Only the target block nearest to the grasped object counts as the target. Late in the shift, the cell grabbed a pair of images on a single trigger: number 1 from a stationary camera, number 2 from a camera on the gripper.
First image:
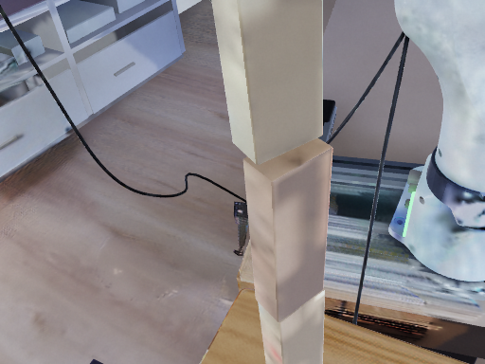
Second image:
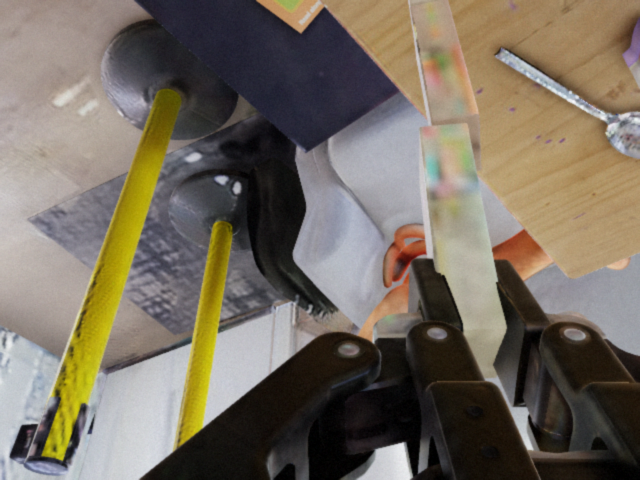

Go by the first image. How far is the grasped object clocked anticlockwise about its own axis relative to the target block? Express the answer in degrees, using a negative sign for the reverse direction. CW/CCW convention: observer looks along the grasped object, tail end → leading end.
-6
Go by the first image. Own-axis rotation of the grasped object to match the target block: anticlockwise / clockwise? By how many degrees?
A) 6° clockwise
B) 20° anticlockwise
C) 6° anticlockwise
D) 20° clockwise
C
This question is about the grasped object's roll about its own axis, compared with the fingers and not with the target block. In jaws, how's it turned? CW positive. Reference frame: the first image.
-7°
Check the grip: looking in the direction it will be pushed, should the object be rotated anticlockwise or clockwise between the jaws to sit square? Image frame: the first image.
It should be rotated clockwise between the jaws.
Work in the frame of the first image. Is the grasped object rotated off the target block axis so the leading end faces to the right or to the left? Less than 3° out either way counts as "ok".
ok
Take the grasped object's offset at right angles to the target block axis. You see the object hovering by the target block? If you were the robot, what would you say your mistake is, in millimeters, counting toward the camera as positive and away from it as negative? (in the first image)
-4.2 mm
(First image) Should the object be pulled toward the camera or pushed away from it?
pulled
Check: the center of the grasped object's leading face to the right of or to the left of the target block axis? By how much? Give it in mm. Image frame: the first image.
Left, 3.1 mm
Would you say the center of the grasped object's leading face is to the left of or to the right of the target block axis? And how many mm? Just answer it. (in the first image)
Left, 3.1 mm
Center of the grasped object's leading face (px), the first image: (277, 139)
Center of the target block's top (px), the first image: (288, 152)
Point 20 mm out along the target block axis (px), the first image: (286, 97)
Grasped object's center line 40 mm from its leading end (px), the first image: (270, 16)
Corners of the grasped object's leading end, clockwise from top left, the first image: (232, 143), (295, 115), (323, 136), (257, 166)
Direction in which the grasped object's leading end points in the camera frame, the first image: [0.10, 0.75, 0.65]
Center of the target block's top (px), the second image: (457, 147)
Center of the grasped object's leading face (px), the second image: (442, 153)
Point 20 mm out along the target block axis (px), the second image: (466, 189)
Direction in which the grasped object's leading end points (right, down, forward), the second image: [0.03, -0.76, 0.65]
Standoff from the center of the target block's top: 2.1 mm
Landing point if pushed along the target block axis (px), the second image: (441, 149)
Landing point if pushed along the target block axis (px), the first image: (277, 144)
